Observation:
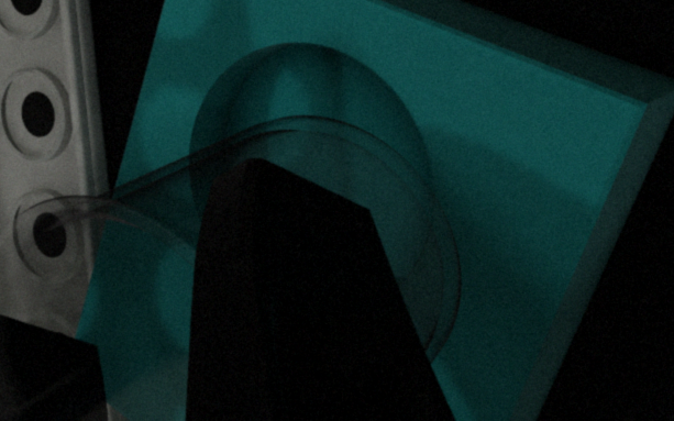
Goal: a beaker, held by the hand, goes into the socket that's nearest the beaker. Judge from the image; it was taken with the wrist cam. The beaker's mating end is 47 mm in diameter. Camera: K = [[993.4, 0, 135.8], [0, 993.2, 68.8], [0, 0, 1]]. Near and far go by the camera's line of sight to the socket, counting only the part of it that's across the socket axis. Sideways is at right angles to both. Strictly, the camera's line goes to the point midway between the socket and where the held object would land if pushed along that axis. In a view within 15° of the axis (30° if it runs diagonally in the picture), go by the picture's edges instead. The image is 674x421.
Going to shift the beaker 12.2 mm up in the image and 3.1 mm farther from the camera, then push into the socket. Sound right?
Not yet. Swing the beaker's back end 5° up in the image and 3° closer to the camera, pivoting on its leading end. Then make that move, and slide it straight in.
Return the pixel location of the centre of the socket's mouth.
(300, 180)
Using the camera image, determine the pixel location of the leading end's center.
(328, 248)
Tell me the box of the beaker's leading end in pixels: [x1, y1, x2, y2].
[215, 114, 463, 378]
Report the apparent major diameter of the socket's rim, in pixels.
280
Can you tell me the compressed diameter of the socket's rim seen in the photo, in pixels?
236
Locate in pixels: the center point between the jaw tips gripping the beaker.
(146, 275)
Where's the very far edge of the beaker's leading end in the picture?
(231, 284)
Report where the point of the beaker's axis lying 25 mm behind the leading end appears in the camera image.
(246, 305)
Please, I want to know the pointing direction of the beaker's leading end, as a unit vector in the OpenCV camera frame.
[0.63, -0.20, 0.75]
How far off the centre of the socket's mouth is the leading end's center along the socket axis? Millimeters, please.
5.5 mm
